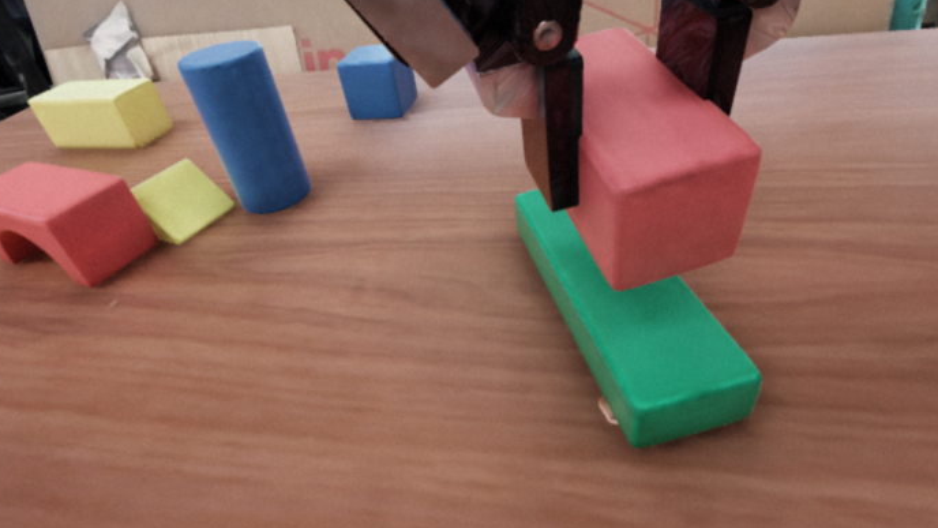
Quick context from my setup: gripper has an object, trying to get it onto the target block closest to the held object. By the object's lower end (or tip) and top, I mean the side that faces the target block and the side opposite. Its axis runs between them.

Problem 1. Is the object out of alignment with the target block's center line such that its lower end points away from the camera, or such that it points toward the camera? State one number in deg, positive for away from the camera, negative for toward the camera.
9.0
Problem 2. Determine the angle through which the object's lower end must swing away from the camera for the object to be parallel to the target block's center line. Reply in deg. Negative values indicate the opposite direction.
-9.0
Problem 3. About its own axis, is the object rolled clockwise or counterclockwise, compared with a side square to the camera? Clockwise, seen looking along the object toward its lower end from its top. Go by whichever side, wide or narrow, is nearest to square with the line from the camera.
counterclockwise
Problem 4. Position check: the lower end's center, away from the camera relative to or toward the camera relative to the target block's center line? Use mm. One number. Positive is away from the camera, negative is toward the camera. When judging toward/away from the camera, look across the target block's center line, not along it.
6
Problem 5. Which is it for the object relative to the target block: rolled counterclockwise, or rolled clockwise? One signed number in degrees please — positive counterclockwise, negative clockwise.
0.1
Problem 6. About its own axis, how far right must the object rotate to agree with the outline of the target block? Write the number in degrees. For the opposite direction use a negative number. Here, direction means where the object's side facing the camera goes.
-0.1
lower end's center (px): x=617, y=195
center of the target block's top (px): x=609, y=262
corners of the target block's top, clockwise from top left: x=512, y=193, x=594, y=174, x=769, y=375, x=636, y=413
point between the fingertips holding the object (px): x=618, y=167
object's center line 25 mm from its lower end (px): x=620, y=109
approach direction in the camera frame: [0.12, 0.80, 0.59]
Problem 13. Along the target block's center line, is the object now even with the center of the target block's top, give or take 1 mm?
no
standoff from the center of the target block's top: 18 mm
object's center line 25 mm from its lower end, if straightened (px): x=620, y=101
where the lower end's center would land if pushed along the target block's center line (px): x=615, y=249
